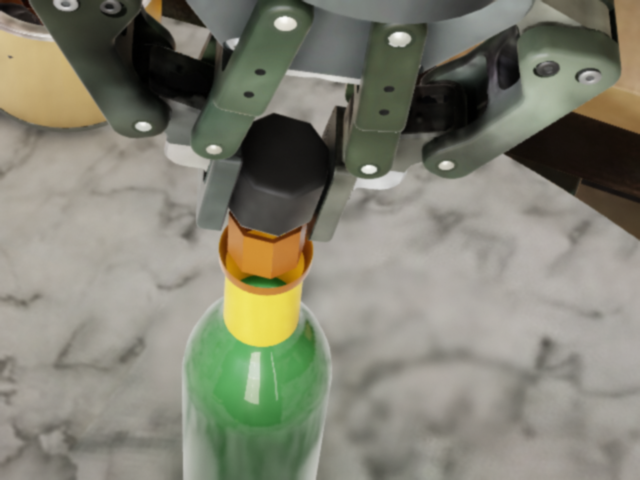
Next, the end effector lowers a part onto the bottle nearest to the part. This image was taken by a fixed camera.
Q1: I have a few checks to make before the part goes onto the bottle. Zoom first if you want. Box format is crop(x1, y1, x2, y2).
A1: crop(170, 120, 350, 300)
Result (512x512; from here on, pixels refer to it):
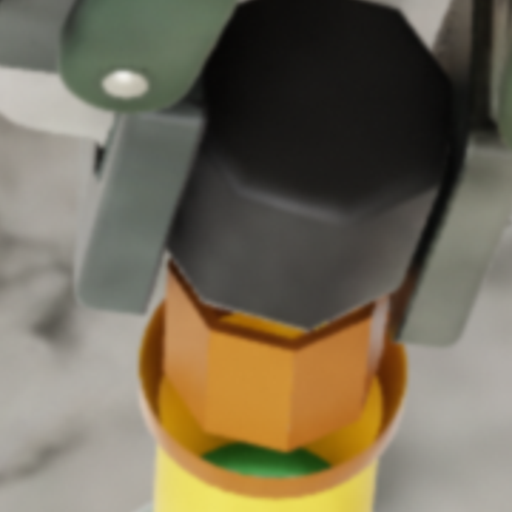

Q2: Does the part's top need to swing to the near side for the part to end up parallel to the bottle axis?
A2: No

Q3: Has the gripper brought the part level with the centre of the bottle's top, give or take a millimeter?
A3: No
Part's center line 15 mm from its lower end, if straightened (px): [287, 122]
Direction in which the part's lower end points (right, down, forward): [-0.21, 0.50, 0.84]
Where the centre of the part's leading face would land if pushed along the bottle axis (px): [277, 254]
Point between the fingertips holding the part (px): [264, 242]
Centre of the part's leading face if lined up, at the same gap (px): [283, 219]
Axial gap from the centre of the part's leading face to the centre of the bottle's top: 6 mm

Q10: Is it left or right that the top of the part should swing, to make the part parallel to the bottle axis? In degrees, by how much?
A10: 8 degrees left

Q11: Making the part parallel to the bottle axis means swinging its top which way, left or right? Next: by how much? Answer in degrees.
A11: 8 degrees left
